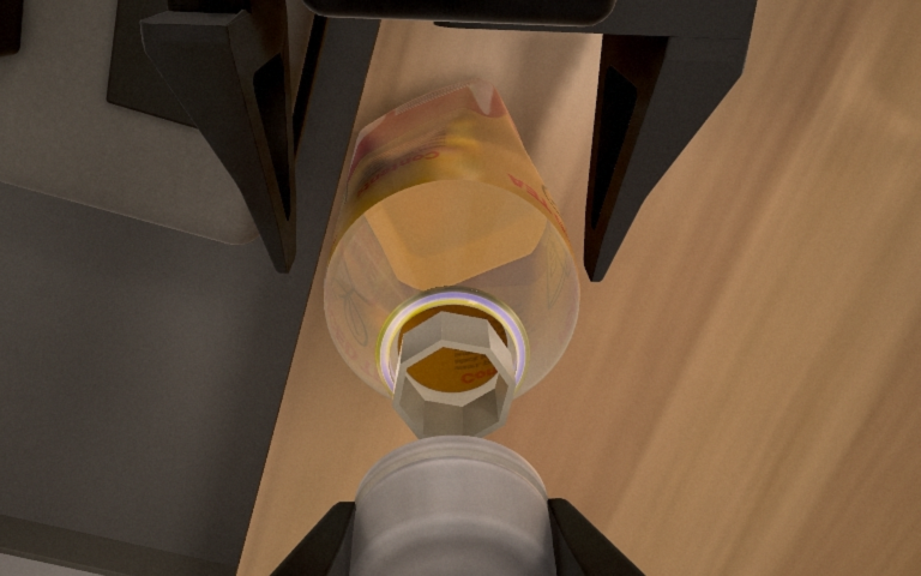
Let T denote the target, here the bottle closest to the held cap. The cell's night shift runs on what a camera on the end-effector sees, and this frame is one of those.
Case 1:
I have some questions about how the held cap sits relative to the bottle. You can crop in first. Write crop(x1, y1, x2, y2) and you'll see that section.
crop(320, 206, 690, 576)
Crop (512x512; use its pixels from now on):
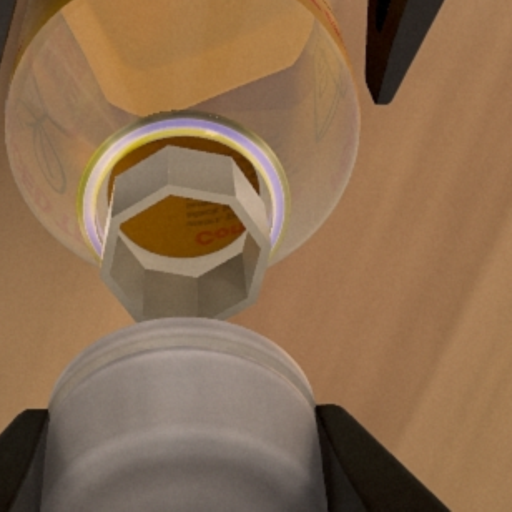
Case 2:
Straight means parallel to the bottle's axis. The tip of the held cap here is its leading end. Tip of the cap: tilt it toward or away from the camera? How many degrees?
Away, 5°
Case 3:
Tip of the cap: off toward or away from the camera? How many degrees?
Toward, 5°
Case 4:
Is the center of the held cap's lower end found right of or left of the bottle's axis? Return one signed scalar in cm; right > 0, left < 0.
-0.07
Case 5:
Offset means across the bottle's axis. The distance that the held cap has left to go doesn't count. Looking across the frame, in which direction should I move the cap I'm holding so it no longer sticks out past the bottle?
To the right.
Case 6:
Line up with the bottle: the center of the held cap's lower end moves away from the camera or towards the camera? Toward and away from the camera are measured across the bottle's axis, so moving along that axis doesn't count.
Towards
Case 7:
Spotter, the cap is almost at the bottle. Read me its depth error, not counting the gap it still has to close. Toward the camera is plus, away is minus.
-2.3 mm
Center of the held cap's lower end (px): (181, 422)
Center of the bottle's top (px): (184, 261)
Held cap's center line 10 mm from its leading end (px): (183, 494)
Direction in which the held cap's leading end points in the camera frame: [-0.03, -0.48, 0.88]
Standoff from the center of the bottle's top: 3.00 cm
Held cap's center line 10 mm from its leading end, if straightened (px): (182, 488)
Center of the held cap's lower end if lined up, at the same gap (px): (187, 405)
